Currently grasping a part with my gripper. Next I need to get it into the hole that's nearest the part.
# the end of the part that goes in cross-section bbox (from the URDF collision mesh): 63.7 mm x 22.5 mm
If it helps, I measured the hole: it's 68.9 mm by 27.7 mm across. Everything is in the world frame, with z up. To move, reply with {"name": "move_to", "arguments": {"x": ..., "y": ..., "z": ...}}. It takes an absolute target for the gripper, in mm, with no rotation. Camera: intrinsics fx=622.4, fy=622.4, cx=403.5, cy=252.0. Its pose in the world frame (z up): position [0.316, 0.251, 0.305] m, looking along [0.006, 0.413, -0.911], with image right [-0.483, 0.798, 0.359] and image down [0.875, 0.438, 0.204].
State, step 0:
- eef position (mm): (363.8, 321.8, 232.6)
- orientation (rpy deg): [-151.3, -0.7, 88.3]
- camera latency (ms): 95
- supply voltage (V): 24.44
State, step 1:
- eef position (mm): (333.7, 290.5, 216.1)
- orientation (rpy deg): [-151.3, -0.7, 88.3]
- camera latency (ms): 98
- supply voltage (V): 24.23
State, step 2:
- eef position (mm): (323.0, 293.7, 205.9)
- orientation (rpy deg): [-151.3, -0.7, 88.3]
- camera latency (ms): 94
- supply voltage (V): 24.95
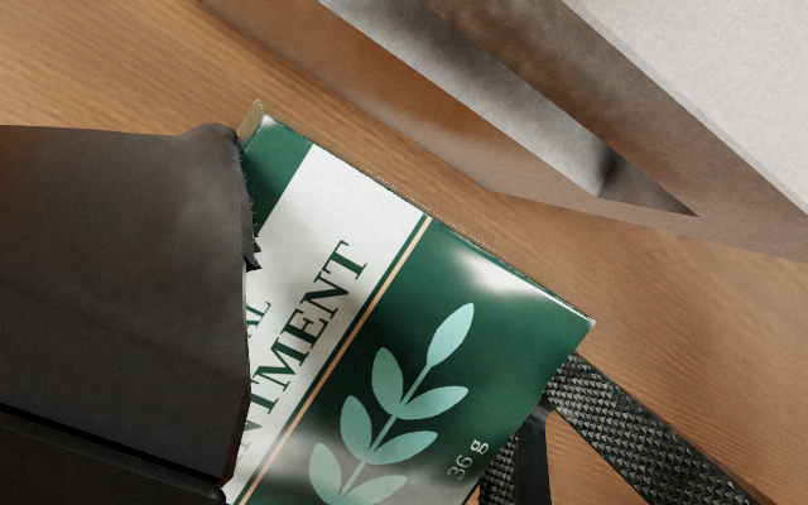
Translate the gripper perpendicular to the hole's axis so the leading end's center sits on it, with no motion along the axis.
{"name": "move_to", "arguments": {"x": 323.0, "y": 296.0, "z": 207.2}}
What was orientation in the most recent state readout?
[-151.3, -0.7, 88.3]
